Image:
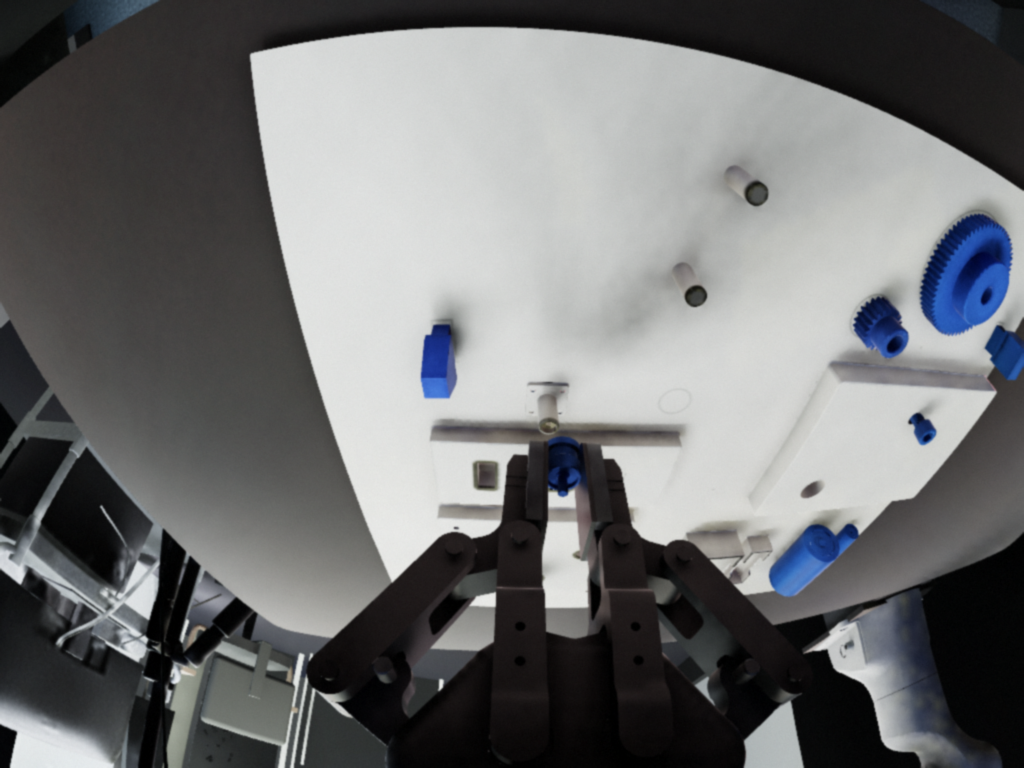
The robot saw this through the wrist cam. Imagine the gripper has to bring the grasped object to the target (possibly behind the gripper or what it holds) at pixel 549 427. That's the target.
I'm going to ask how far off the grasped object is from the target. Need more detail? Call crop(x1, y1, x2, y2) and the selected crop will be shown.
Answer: crop(450, 370, 600, 520)
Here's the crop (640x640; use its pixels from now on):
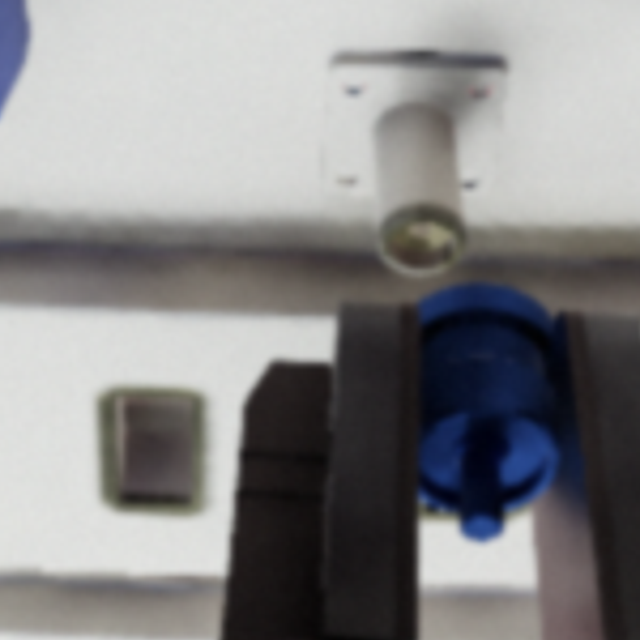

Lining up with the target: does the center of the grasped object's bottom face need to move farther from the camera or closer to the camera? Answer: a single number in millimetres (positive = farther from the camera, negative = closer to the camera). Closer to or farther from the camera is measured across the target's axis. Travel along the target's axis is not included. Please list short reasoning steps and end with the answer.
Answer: Leading end at (477, 336), target at (423, 246)
Gap along the axis ≈ 14.0 mm
Pushed straight on, it lands at (468, 220)
Its miss has a component of 22.8 px closer to the camera
Scale that way ≈ 7.37 px/mm
Offset = 22.8 / 7.37 = 3.1 mm
Answer: 3.1

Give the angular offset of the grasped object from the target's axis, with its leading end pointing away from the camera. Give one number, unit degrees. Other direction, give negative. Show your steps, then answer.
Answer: Leading end at (477, 336)
20 mm back along its center line: (483, 510)
If it were straight, that would be at (491, 525)
The difference has a component of 14.1 px closer to the camera
At about 7.05 px/mm, that's 14.1 / 7.05 = 2.0 mm
Its rear end leans asin(2.0 / 20) = 6° that way, so its leading end points farther from the camera
Answer: 6
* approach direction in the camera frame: [0.01, -0.67, 0.75]
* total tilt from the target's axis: 6 deg
